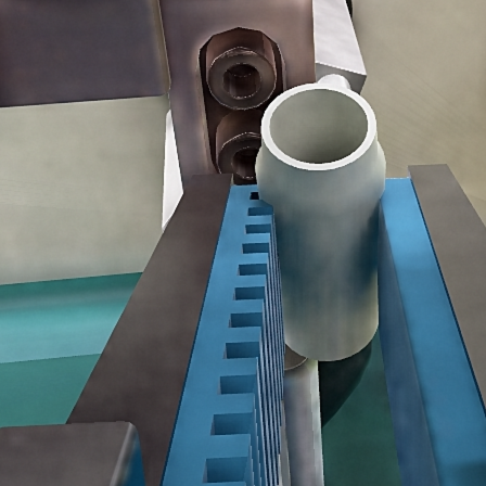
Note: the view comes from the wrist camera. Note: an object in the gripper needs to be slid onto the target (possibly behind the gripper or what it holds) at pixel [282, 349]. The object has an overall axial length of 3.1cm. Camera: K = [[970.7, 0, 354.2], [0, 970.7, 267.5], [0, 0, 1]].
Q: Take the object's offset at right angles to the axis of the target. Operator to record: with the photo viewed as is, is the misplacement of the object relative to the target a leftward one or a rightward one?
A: Rightward
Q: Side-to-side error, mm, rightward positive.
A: 5.0 mm
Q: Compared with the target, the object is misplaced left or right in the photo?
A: Right
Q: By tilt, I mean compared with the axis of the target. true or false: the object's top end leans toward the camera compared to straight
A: true
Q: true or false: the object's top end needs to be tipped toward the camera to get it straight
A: false
